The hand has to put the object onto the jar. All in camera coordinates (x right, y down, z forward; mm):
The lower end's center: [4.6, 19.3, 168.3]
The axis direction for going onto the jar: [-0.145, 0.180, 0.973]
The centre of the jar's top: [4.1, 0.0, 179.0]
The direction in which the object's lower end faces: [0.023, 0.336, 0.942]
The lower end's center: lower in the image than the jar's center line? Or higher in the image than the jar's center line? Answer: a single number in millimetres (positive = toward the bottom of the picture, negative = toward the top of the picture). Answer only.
20.9
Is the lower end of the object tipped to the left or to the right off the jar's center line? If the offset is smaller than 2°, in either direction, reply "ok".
right
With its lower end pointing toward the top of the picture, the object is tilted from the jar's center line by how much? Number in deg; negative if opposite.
-9
